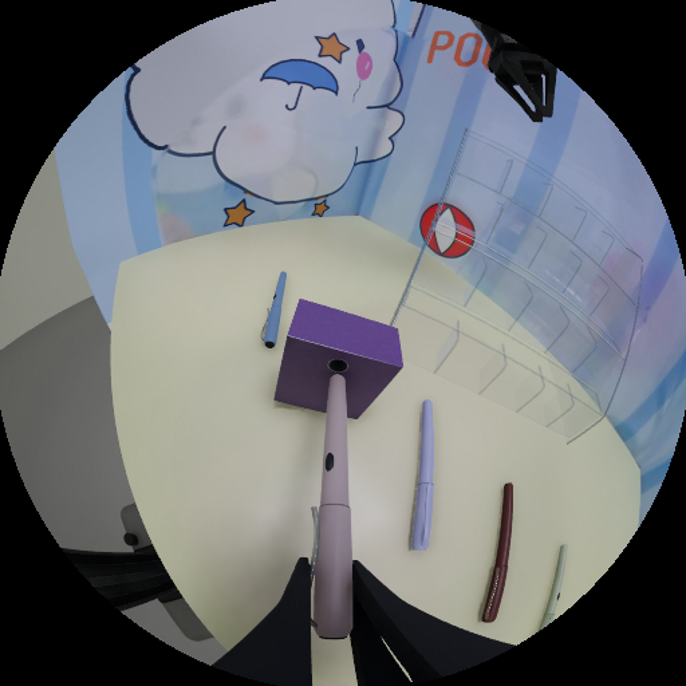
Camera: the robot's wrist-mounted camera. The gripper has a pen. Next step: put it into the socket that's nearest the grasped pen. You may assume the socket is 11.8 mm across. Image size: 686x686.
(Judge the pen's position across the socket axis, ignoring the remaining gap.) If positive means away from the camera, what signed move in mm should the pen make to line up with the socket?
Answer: -10 mm
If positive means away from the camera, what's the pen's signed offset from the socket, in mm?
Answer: +10 mm
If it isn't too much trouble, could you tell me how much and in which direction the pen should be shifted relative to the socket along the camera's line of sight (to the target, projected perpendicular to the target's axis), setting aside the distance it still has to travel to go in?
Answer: 10 mm toward the camera
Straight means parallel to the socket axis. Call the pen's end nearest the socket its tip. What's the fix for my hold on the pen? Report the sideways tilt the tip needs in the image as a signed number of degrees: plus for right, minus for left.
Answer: 2.5°
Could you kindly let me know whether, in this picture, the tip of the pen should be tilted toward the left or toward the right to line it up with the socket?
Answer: The tip should be tilted toward the right.
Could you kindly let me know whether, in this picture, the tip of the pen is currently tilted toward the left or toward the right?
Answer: The tip is tilted toward the left.
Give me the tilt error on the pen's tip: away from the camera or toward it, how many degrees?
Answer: Away from the camera, 13.6°
